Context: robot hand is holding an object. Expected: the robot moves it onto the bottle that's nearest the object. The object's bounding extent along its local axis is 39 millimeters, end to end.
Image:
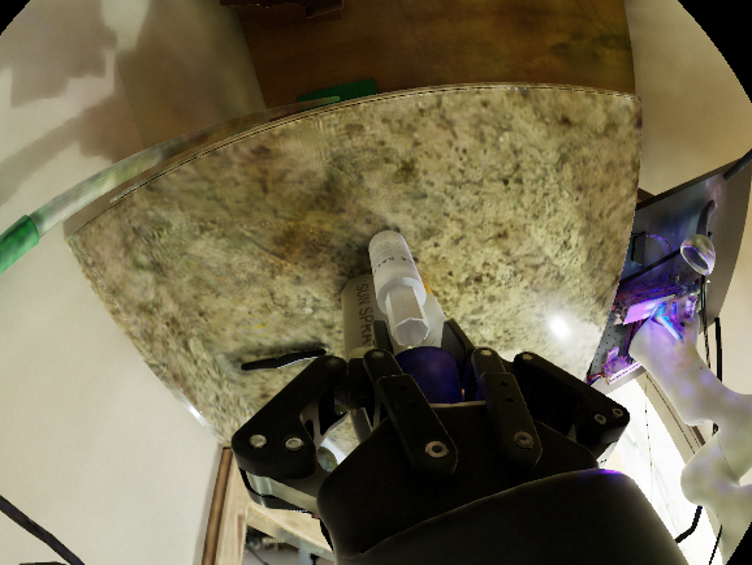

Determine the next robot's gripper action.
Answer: Swing the object's rear end 4° right and 4° towards the camera, pivoting on its leading end. Move the object 0.0098 m away from the camera. Then slide it straight on.
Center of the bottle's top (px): (411, 332)
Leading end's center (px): (420, 368)
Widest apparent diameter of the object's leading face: 70 px
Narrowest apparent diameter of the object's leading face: 41 px
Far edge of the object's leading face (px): (425, 386)
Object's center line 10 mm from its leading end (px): (423, 385)
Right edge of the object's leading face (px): (455, 361)
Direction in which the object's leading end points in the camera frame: [0.02, -0.68, 0.73]
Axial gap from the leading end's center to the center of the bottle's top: 0.0377 m
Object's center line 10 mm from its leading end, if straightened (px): (424, 383)
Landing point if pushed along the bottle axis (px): (408, 320)
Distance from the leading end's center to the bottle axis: 0.0098 m
